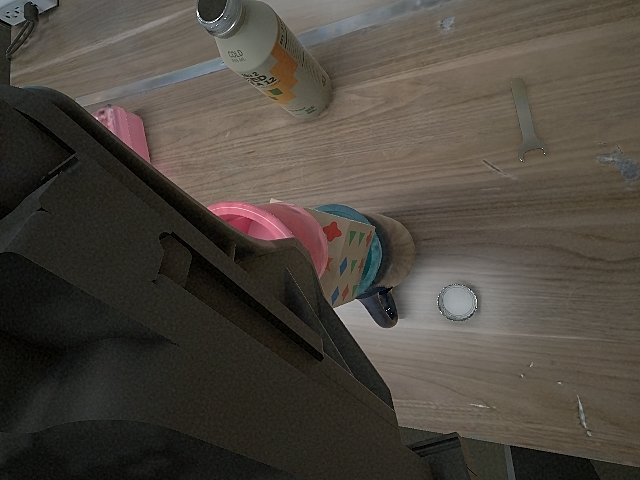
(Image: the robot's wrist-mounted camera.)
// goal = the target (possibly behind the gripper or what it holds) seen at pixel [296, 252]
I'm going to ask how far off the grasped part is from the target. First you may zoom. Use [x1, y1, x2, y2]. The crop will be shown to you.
[200, 130, 410, 340]
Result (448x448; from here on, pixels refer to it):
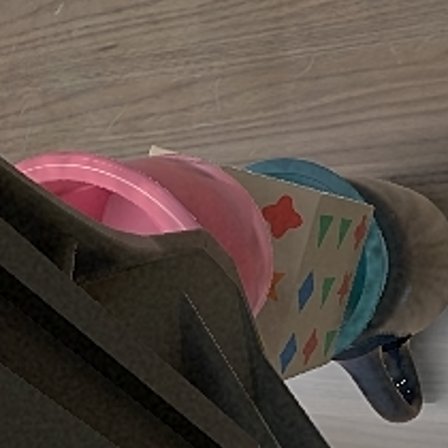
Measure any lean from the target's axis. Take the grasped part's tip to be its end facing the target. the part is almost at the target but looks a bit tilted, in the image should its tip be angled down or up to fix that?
its tip should be angled down.
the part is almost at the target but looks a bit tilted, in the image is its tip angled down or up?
its tip is angled up.
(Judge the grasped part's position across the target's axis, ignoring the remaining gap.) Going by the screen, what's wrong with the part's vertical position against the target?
It's high
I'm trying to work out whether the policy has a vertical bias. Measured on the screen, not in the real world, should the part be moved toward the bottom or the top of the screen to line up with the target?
Bottom
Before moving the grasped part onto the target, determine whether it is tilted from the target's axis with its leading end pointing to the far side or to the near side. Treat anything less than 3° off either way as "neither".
neither
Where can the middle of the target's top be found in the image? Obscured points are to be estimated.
(206, 262)
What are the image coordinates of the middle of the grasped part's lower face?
(183, 249)
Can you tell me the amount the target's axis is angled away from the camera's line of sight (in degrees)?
27.2°
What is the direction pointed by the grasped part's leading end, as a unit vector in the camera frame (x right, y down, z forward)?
[0.38, -0.29, 0.88]
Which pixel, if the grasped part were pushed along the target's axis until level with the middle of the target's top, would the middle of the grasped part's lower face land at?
(208, 250)
